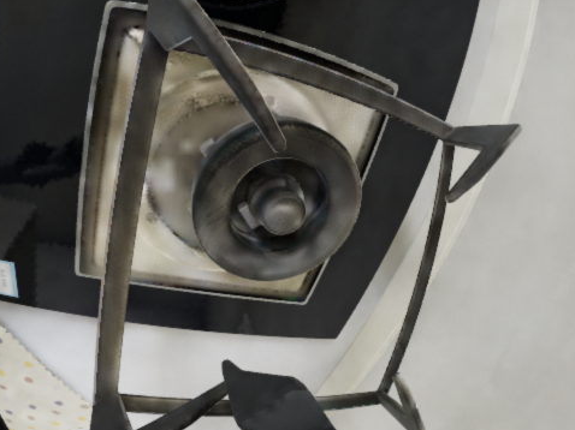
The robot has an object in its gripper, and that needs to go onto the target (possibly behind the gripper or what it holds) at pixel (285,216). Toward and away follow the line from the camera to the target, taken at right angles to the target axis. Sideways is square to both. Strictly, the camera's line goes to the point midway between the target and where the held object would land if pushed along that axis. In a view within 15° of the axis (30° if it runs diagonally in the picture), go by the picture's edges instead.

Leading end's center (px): (306, 258)
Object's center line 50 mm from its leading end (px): (355, 285)
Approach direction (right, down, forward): [-0.08, -0.52, 0.85]
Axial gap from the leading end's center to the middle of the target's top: 45.9 mm
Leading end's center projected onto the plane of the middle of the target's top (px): (284, 220)
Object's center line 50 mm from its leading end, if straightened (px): (338, 318)
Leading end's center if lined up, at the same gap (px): (307, 253)

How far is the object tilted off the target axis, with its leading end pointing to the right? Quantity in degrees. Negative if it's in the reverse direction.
-16

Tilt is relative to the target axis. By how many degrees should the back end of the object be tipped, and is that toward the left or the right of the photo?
16°, toward the left.

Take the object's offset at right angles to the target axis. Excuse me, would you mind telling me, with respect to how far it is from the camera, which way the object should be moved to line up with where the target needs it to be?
Nearer the camera

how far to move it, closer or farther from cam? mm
closer, 2.7 mm

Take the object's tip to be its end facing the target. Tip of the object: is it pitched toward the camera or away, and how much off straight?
Away, 13°

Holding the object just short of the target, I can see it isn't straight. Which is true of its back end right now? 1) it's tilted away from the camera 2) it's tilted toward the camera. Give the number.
2

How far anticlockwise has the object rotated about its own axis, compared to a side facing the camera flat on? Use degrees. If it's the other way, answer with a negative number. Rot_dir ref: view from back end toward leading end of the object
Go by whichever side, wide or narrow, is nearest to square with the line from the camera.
18
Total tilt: 21°
